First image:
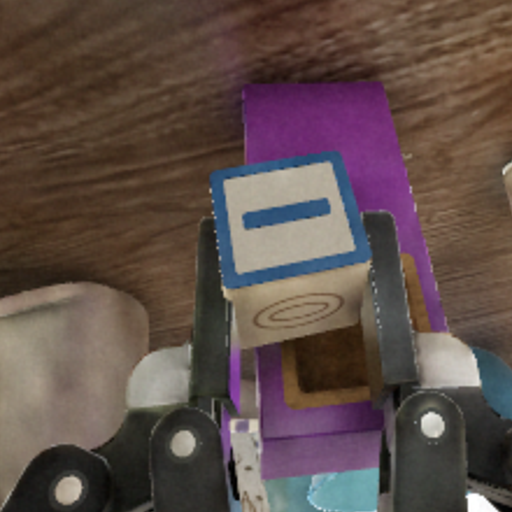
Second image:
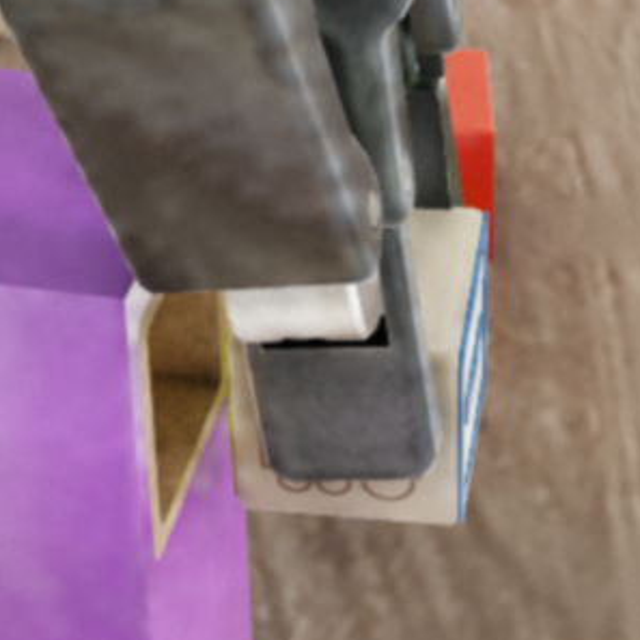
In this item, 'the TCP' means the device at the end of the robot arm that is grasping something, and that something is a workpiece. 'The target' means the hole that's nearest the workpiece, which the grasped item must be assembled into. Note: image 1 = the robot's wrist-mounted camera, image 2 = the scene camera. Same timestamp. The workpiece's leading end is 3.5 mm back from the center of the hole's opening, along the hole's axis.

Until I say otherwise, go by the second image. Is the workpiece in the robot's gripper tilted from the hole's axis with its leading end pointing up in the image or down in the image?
down

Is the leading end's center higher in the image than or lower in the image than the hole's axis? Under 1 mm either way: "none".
higher

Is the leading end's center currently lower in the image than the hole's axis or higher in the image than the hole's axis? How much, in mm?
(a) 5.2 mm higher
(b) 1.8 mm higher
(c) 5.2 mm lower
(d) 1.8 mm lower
b

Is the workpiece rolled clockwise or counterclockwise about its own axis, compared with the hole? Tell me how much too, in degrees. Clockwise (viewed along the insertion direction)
5.1 deg counterclockwise

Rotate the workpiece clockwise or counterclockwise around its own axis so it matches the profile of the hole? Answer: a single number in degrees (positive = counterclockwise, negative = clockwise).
-5.1

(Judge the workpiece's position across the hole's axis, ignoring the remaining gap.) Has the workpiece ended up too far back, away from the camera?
Yes

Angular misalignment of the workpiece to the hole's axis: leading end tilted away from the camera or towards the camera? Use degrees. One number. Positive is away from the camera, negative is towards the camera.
-3.4

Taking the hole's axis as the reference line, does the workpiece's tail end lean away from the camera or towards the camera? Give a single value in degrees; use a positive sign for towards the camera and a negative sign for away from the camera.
-3.4

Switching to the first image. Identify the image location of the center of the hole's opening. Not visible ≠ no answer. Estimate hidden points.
(355, 323)

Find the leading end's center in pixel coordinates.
(287, 284)

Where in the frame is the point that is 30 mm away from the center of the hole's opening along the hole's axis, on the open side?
(373, 256)

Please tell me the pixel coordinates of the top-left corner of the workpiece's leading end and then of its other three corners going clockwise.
(221, 243), (332, 225), (360, 329), (235, 353)

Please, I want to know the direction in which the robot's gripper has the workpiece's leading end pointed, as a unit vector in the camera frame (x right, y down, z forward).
[-0.02, 0.63, 0.77]

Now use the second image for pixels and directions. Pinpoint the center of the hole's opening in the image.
(186, 358)

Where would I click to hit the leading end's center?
(246, 352)

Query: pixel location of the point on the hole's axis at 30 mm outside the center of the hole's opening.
(419, 386)

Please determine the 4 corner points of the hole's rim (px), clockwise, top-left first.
(211, 188), (222, 387), (161, 530), (146, 326)

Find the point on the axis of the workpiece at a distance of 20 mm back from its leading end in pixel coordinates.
(396, 363)

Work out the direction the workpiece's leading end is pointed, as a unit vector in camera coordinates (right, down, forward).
[-0.98, -0.08, 0.20]

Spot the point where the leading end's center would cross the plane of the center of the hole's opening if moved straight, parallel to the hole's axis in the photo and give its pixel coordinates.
(221, 349)

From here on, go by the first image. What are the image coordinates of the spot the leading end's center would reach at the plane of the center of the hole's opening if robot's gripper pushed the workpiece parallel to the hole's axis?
(287, 291)

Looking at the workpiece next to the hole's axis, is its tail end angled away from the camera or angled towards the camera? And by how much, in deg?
0.8 deg towards

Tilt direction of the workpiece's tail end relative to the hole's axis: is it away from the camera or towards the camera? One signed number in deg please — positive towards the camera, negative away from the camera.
0.8

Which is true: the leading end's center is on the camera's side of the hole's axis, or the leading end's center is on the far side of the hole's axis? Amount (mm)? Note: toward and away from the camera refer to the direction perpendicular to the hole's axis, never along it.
5.4 mm to the far side

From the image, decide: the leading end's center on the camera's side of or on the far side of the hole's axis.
far side
